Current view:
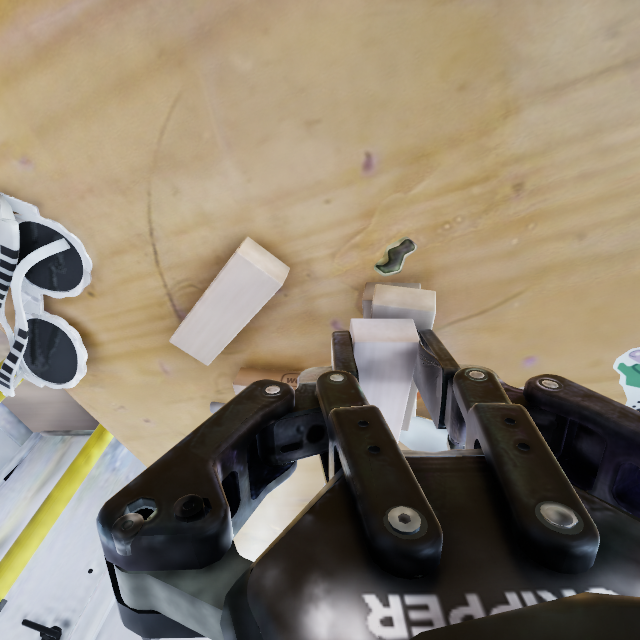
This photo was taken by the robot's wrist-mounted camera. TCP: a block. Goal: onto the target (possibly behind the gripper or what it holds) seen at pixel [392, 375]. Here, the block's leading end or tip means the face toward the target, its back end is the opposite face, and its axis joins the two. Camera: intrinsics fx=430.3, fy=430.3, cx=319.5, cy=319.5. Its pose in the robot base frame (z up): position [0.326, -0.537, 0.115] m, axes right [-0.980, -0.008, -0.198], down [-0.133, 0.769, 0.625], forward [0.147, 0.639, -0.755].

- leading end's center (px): (372, 385)
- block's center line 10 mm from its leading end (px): (374, 403)
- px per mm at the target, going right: 2.3
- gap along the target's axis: 4.4 mm
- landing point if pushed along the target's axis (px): (373, 378)
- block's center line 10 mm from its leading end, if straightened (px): (369, 403)
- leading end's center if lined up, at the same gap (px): (391, 382)

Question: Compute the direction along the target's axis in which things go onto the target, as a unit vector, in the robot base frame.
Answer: [0.00, 0.00, -1.00]

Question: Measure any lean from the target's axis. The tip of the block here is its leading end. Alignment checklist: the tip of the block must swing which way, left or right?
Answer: right

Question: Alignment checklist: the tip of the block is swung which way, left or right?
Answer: left

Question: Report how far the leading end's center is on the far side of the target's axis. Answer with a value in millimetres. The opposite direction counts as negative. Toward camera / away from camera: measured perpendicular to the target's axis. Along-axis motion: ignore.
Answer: 3.6

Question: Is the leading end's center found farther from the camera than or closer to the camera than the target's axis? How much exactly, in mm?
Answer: farther, 3.6 mm

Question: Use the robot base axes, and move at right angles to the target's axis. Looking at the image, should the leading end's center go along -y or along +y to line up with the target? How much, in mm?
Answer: -y, 3.8 mm

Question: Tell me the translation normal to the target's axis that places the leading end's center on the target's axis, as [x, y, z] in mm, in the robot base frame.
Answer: [-8.1, -3.8, 0.0]

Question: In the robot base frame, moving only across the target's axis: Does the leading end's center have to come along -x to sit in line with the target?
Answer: yes

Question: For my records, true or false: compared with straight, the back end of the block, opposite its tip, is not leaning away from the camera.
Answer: True

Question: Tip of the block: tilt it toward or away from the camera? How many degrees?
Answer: Toward, 2°
